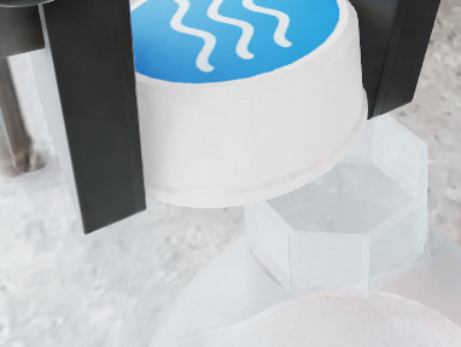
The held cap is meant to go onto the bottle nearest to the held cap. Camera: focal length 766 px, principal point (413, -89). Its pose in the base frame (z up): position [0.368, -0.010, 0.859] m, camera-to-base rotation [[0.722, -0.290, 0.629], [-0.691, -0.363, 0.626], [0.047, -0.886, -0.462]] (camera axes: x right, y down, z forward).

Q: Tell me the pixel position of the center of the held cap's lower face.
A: (242, 118)
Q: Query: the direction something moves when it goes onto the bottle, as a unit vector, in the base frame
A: [0.00, 0.00, -1.00]
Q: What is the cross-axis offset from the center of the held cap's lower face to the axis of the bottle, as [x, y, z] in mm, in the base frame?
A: [10.9, -5.8, 0.0]
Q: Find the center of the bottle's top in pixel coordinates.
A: (338, 167)
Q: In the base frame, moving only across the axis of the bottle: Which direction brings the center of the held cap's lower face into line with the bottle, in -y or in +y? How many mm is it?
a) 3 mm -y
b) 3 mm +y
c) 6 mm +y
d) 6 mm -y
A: d
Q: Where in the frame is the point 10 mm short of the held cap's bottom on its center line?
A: (234, 49)
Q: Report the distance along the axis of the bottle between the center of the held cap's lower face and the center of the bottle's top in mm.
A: 11 mm
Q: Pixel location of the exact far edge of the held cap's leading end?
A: (247, 53)
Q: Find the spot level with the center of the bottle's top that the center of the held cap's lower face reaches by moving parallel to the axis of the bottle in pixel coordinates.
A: (247, 183)
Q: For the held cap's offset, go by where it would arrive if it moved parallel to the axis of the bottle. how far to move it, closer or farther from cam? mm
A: farther, 1 mm
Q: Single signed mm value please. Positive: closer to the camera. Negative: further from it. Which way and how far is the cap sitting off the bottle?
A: 1
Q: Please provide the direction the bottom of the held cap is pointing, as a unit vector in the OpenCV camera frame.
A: [0.02, 0.93, 0.36]
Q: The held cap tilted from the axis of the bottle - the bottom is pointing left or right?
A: right
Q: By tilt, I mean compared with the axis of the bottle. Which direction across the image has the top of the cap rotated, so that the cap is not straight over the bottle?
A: Left
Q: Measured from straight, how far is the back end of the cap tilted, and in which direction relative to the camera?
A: 7°, away from the camera
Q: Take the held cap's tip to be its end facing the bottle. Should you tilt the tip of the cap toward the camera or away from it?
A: away
